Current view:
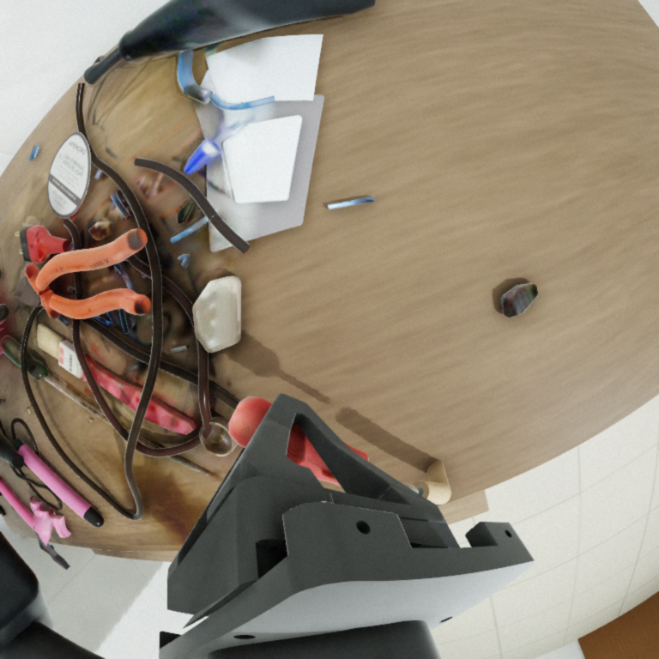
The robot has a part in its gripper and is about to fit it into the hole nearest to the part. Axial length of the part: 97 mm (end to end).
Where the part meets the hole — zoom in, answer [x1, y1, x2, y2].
[360, 440, 460, 540]
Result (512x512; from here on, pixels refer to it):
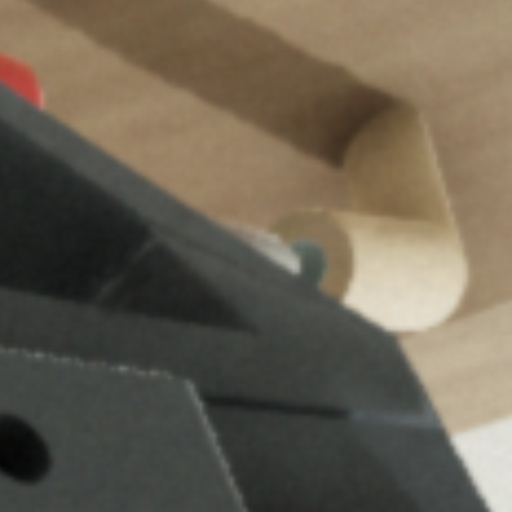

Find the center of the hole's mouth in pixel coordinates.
(302, 268)

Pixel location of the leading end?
(295, 268)

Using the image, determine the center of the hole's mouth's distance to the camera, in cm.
17.8 cm

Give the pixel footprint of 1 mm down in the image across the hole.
9.6

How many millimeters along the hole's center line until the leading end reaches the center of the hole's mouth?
5.6 mm

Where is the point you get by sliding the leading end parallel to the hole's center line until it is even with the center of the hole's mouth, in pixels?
(325, 271)

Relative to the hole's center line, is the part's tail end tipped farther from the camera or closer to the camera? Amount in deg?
Hard to tell from this view: probably between 5 degrees farther and 44 degrees farther. I'd look again from closer, or from another side.

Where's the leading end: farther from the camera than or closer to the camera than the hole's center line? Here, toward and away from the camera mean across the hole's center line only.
Closer

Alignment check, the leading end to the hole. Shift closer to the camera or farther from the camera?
Farther
